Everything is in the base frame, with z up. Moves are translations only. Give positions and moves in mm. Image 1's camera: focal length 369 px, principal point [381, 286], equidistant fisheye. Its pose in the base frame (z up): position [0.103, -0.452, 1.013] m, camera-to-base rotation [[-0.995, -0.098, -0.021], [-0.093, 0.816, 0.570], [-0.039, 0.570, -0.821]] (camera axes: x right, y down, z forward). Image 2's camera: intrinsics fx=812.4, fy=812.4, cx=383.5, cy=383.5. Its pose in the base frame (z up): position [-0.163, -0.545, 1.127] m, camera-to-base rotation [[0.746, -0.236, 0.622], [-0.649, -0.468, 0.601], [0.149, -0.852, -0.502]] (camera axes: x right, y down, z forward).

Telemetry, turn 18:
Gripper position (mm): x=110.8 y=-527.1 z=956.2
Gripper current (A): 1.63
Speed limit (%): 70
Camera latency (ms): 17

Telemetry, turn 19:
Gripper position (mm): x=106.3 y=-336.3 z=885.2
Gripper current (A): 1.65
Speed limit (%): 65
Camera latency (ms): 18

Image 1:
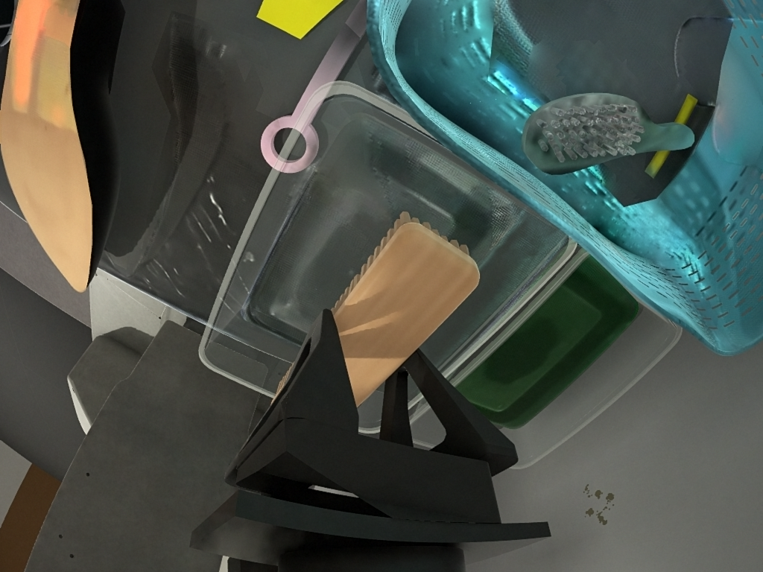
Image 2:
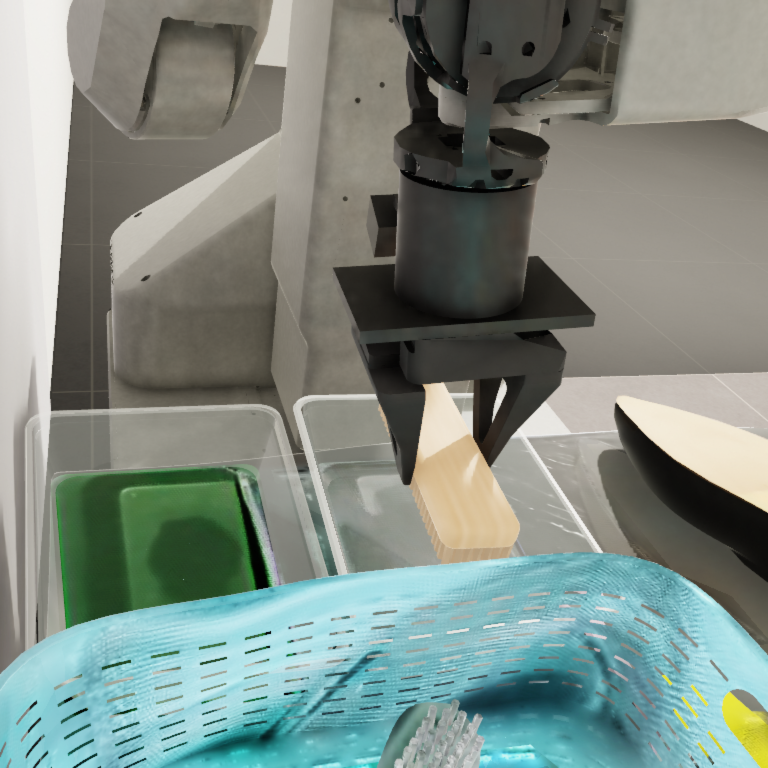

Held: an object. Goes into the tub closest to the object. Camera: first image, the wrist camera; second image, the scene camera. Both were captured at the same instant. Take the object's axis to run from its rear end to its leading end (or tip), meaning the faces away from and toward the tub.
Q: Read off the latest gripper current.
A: 1.65 A
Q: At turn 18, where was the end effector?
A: x=110.8 y=-527.1 z=956.2
